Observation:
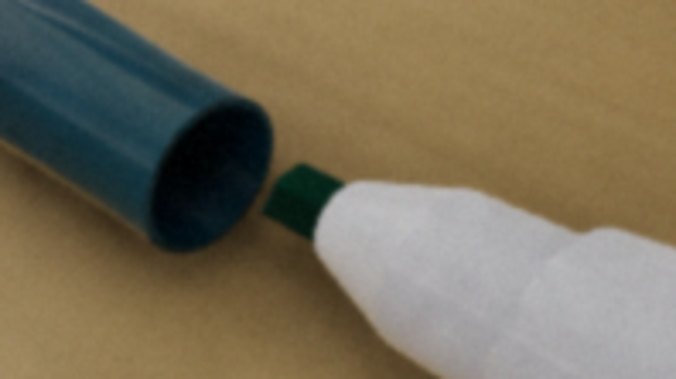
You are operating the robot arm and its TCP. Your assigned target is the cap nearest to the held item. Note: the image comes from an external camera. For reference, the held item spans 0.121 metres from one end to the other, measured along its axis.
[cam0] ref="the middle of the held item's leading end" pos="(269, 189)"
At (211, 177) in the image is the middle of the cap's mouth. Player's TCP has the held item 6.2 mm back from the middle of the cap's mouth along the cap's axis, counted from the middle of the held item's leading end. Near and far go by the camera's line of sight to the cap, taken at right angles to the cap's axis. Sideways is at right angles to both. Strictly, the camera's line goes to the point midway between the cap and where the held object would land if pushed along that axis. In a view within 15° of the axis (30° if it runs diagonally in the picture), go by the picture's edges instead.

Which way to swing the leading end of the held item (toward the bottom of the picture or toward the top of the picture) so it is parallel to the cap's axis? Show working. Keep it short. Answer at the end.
Leading end at (269, 189)
20 mm back along its center line: (495, 311)
If it were straight, that would be at (493, 325)
The difference has a component of 12.6 px toward the top of the picture
At about 15.25 px/mm, that's 12.6 / 15.25 = 0.8 mm
Its rear end leans asin(0.8 / 20) = 2° that way, so its leading end points toward the bottom of the picture
=> Up
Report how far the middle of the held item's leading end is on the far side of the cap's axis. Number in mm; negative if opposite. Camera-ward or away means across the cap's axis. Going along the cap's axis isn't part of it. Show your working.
Leading end at (269, 189), cap at (211, 177)
Gap along the axis ≈ 6.2 mm
Pushed straight in, it lands at (212, 155)
Its miss has a component of 10.5 px nearer to the camera
Scale that way ≈ 7.3 px/mm
Offset = 10.5 / 7.3 = 1.4 mm
=> -1.4
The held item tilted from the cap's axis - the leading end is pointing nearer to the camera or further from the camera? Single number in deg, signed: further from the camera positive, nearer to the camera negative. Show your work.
If it were straight, the held item would be seen about 57° from end-on
It's seen about 55° from end-on
Its rear end leans 57 - 55 = 2° nearer to the camera, so its leading end points further from the camera
=> 2
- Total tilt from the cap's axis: 3°
